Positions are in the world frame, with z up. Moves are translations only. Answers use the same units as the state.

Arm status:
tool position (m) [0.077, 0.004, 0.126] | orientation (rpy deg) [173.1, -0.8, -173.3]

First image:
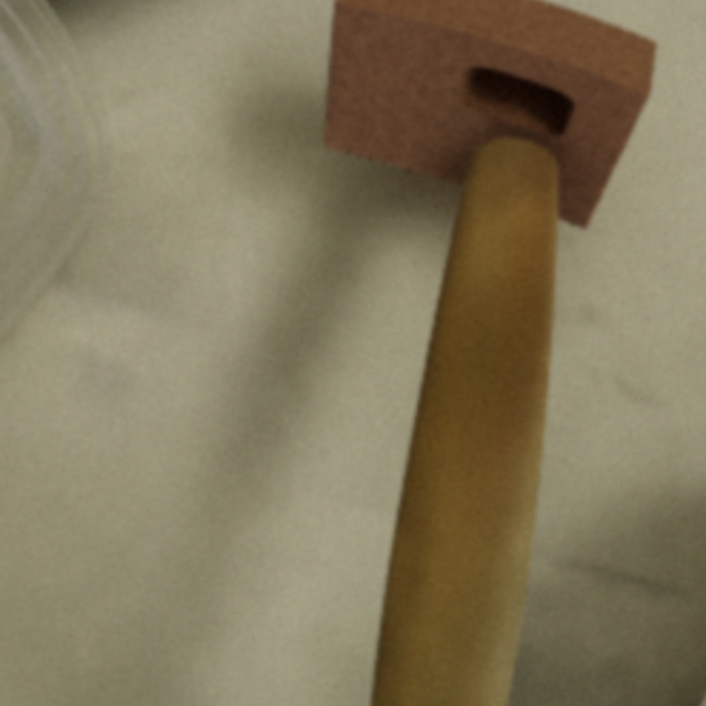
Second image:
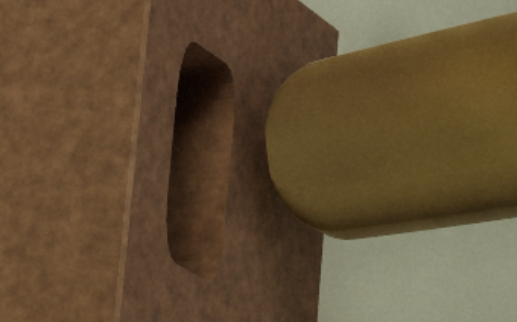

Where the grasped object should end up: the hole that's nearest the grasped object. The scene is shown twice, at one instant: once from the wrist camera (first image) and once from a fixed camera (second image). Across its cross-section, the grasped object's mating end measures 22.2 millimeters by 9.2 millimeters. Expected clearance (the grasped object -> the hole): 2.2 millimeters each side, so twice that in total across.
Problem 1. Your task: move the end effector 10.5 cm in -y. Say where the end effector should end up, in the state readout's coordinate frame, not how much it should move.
[0.077, -0.101, 0.126]

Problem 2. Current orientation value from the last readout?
[173.1, -0.8, -173.3]
